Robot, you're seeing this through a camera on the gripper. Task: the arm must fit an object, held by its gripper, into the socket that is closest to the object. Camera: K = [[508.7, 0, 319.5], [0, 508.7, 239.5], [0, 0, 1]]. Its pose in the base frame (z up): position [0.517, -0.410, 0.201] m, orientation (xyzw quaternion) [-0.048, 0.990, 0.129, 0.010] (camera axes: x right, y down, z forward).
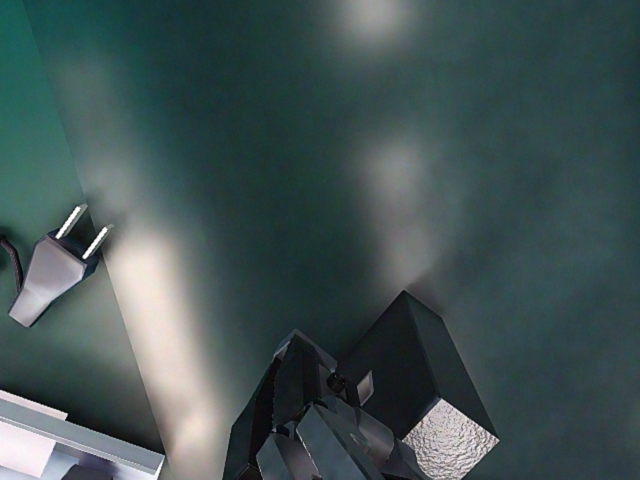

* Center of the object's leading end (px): (327,377)
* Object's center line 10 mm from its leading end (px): (305,359)
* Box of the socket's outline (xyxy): [343, 375, 370, 423]
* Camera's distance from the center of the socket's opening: 19.0 cm
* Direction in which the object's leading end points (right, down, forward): [0.76, 0.64, 0.10]
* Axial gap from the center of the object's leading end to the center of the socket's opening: 13.7 mm
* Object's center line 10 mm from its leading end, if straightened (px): (304,361)
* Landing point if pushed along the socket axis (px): (358,399)
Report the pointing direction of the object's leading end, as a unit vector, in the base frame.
[-0.82, 0.58, 0.04]
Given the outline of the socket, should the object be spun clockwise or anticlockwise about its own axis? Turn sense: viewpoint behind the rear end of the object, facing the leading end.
Anticlockwise
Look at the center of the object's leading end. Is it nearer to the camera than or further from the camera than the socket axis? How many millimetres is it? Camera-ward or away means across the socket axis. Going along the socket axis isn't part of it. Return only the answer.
1.7 mm nearer
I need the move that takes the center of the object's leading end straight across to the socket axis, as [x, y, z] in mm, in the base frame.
[0.5, 0.8, -1.4]
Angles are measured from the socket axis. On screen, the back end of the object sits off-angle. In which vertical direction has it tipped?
Up
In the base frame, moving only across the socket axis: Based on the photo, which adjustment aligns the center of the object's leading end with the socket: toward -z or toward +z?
-z
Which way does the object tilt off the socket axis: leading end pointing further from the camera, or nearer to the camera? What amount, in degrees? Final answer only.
1 degree nearer
